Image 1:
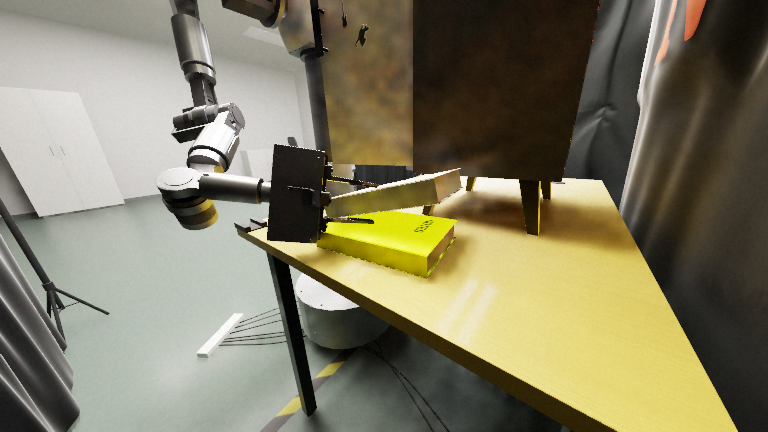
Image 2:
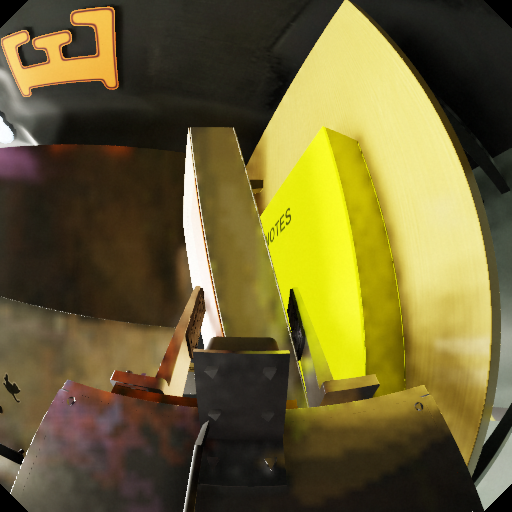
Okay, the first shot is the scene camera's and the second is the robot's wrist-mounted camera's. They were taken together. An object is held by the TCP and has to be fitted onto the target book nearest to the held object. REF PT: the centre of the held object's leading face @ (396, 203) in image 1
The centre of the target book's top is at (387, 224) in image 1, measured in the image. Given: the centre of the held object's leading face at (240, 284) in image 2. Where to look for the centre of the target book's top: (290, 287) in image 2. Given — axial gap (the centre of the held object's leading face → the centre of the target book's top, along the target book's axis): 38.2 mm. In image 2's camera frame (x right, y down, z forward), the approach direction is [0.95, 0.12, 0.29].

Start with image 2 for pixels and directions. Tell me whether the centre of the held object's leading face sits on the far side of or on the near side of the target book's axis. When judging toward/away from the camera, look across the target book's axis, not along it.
Far side

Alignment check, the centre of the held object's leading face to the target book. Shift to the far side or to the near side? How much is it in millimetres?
30 mm to the near side

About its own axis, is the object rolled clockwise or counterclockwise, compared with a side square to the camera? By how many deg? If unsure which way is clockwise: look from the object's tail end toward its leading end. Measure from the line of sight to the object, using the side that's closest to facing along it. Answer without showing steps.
12° counterclockwise

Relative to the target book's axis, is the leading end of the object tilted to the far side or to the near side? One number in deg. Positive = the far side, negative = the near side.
2

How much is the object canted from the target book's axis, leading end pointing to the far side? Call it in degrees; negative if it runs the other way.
2

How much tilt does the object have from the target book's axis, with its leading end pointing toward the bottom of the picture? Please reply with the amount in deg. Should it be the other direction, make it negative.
-14
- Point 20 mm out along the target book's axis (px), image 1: (386, 215)
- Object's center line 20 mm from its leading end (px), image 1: (394, 193)
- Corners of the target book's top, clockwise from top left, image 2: (322, 125), (360, 453), (259, 401), (258, 218)
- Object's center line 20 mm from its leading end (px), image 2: (220, 287)
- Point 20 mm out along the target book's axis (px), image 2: (269, 285)
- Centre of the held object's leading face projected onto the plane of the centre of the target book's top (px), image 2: (277, 287)
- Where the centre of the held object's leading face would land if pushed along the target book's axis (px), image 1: (396, 220)

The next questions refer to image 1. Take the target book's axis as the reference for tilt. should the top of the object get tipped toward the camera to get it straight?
yes

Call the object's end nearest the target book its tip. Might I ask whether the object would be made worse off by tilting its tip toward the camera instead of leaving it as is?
Yes
